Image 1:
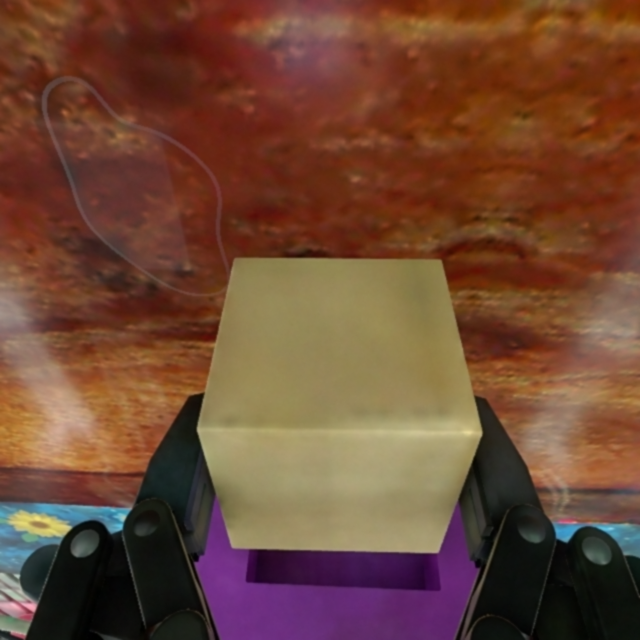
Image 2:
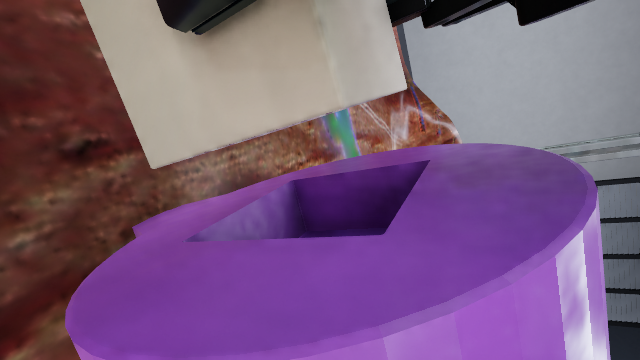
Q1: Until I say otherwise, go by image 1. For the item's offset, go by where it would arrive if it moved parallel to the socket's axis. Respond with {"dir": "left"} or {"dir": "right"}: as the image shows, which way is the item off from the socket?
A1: {"dir": "left"}

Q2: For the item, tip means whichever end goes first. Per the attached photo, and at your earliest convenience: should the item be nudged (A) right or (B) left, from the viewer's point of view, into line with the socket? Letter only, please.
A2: A

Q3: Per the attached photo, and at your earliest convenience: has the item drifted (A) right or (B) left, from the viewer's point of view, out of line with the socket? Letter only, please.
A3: B

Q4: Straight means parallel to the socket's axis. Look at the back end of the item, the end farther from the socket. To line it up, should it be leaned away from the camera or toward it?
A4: Toward it
